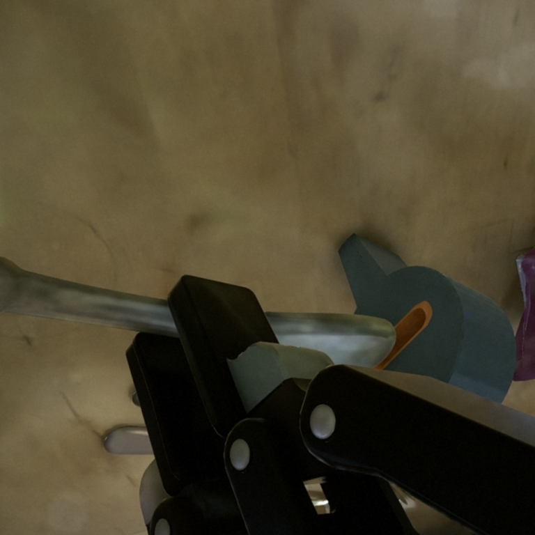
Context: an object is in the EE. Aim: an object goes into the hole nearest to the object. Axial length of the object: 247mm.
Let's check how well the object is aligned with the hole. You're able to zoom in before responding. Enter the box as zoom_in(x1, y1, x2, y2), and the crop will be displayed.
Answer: zoom_in(265, 220, 535, 490)
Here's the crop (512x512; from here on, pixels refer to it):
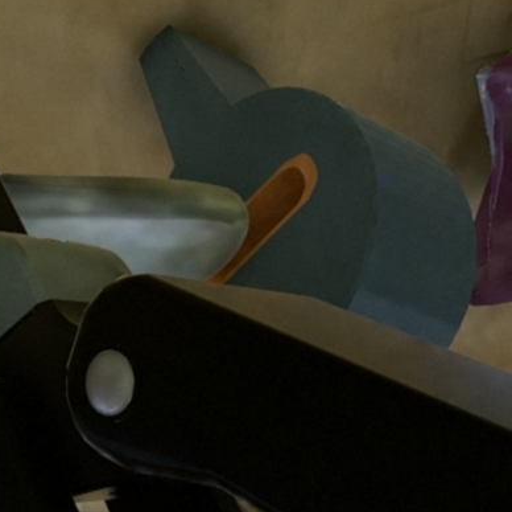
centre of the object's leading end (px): [226, 254]
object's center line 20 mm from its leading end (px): [147, 241]
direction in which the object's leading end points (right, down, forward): [0.75, 0.20, 0.63]
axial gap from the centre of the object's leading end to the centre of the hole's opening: 12 mm
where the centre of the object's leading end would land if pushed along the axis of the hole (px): [275, 272]
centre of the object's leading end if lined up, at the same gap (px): [201, 208]
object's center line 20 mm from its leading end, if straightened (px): [138, 221]
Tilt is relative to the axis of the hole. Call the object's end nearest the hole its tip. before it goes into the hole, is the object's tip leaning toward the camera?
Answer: no
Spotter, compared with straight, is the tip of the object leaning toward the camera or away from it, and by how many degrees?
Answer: Away from the camera, 9.6°
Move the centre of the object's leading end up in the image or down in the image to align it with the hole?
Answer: up
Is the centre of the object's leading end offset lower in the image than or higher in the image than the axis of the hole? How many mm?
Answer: 6 mm lower
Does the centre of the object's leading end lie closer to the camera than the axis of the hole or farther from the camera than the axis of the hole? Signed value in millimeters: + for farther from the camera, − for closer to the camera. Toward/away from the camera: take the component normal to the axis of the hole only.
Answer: -10
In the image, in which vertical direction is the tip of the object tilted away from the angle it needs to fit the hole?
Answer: Up
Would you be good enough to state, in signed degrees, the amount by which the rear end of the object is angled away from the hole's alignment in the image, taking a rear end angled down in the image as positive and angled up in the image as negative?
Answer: +6.9°
